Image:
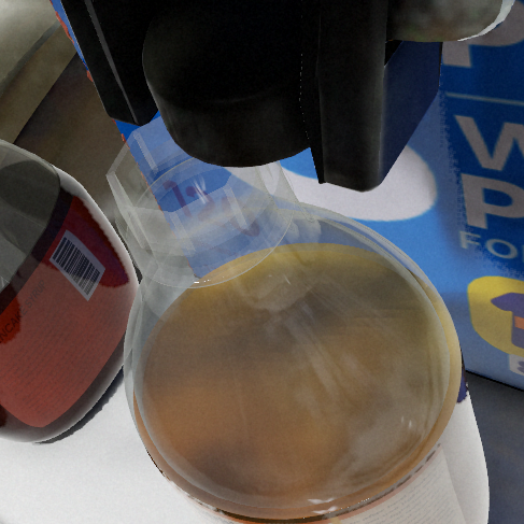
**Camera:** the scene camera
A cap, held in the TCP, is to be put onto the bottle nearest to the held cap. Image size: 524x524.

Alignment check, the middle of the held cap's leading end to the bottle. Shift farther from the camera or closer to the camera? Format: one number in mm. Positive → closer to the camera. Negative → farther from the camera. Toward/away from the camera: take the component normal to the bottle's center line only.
2.8
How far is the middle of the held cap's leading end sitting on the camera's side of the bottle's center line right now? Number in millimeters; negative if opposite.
-2.8
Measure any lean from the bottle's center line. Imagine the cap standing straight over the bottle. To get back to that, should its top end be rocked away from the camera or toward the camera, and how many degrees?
Away from the camera, 7.4 degrees.
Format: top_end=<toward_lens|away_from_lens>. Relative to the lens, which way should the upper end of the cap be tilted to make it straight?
top_end=away_from_lens
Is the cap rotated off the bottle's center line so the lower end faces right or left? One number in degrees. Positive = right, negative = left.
-0.5
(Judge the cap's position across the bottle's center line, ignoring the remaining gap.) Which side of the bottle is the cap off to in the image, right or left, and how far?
Right, 15.2 mm
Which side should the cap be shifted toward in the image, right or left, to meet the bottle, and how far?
Left, 15.2 mm
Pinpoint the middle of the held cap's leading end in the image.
(261, 84)
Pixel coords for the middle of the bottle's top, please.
(178, 157)
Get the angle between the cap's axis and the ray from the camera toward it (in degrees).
42.5
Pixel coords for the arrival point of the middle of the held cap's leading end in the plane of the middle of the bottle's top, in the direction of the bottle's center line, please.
(267, 102)
